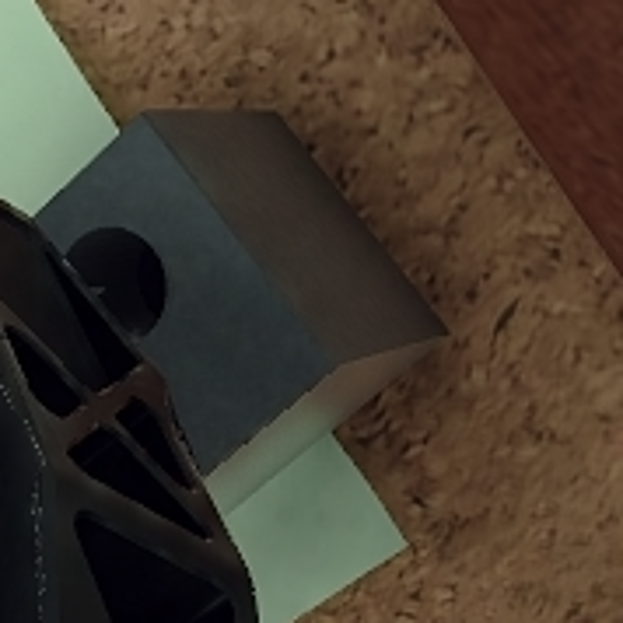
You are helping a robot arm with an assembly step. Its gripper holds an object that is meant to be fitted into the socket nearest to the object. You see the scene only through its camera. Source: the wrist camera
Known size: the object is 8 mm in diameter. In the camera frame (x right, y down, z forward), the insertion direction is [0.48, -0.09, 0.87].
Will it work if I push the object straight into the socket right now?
Not yet. Swing the object's rear end 3° up in the image and 6° towards the camera, pivoting on its leading end. Then guide it straight in.
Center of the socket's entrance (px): (111, 287)
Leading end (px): (104, 289)
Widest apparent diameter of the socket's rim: 121 px
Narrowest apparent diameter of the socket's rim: 107 px
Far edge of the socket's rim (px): (58, 295)
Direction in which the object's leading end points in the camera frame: [0.57, -0.15, 0.81]
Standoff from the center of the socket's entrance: 1.0 mm
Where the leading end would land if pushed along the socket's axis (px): (109, 288)
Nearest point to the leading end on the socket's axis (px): (106, 288)
